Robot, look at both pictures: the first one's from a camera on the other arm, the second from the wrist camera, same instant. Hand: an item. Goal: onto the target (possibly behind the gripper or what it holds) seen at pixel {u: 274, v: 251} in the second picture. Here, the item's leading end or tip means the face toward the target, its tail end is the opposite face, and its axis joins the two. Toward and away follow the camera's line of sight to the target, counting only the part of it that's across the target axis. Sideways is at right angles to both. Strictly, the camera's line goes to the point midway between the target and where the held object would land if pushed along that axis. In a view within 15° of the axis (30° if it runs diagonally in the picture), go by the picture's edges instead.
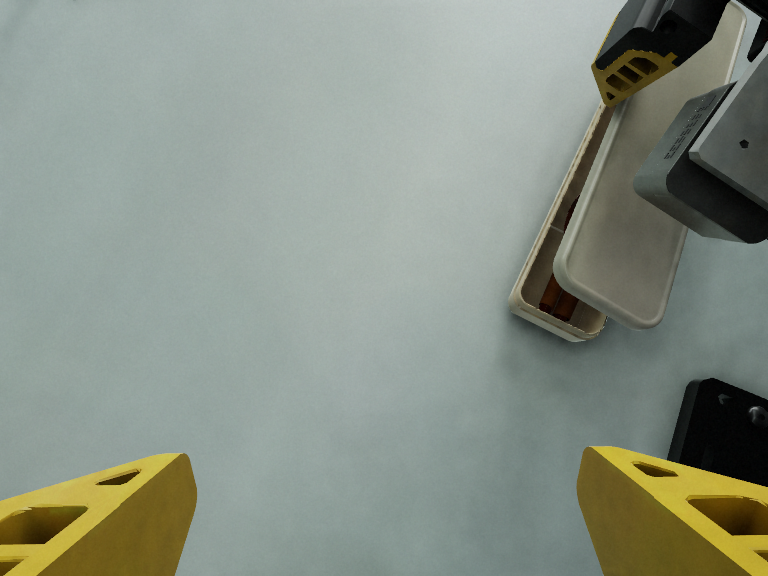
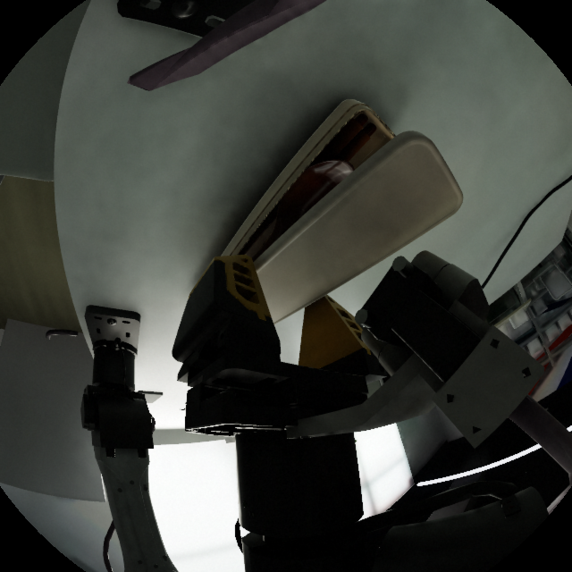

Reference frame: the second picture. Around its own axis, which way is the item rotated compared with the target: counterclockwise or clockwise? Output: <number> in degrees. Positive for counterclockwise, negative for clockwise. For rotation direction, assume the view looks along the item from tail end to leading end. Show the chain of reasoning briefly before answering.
Across its leading end, its midline runs from x=248, y=266 to x=313, y=294
Matched to the target, that would run from x=248, y=266 to x=314, y=293
So it's rolled about 1° clockwise
Final answer: -1
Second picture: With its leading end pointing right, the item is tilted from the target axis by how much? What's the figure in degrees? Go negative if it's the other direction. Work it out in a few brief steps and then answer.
Leading end at x=284, y=281
10 mm back along its center line: x=284, y=294
If it were straight, that would be at x=287, y=293
The difference has a component of 3.3 px left
At about 1.56 px/mm, that's 3.3 / 1.56 = 2.1 mm
Its tail end leans asin(2.1 / 10) = 12° that way, so its leading end points right
Final answer: 12
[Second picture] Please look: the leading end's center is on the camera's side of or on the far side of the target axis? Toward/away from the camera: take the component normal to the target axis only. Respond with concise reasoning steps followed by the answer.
The second picture: leading end at x=284, y=281, target at x=274, y=251
The first picture: leading end at x=659, y=127, target at x=628, y=153
Let g be the gap along the axis, d the offset away from the second picture's camera, and s the offset to the right in the second picture
s ≈ 0.5 mm
In the second picture it looks 20.7 mm out along the axis: 0.74 g + 0.67 d = 20.7
In the first picture it looks 1.7 mm across the axis (down is positive): -0.91 d - 0.41 s = 1.7
Solving: g = 29.9 mm, d = -2.1 mm
Final answer: camera's side
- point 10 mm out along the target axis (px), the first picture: x=638, y=144
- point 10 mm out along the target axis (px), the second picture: x=277, y=261
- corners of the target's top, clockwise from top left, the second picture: x=364, y=101, x=409, y=153, x=234, y=326, x=190, y=320
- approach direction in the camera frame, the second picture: [-0.23, -0.80, 0.55]
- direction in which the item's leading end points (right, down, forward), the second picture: [-0.02, -0.83, 0.56]
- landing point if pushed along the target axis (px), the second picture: x=275, y=249
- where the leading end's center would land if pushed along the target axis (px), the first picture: x=629, y=156
